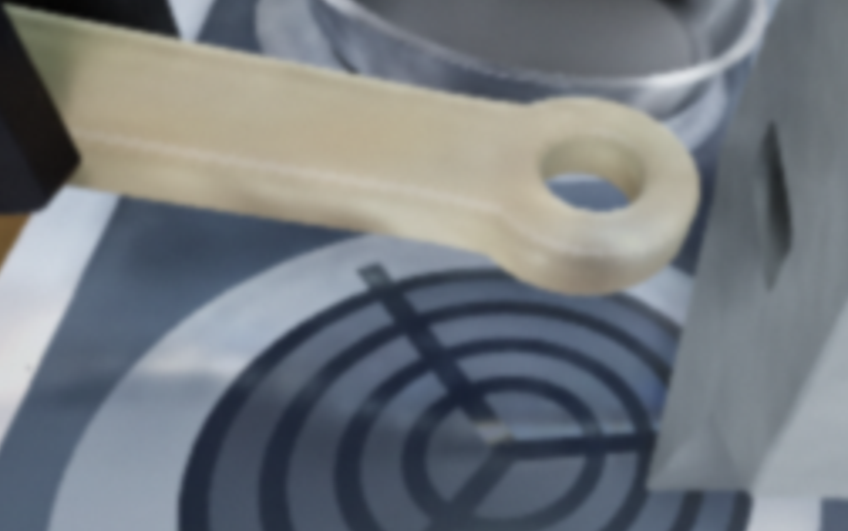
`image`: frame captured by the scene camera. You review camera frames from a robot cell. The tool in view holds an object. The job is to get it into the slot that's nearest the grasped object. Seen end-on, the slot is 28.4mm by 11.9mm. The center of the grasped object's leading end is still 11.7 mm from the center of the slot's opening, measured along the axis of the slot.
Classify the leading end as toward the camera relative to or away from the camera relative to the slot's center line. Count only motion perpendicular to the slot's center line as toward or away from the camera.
toward
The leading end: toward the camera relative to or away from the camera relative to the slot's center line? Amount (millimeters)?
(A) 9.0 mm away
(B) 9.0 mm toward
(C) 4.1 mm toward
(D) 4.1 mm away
C
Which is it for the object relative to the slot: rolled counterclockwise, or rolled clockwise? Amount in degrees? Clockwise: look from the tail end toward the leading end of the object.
clockwise, 8.5°
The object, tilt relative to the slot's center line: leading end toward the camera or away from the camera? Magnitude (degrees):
toward, 3.7°
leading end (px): (693, 211)
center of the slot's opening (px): (770, 201)
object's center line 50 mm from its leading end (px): (263, 139)
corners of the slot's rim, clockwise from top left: (773, 113), (795, 239), (767, 299), (750, 169)
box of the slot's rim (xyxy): [750, 113, 795, 299]
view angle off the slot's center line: 73.9°
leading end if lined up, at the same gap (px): (691, 189)
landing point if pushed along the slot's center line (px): (774, 223)
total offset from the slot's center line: 5.1 mm
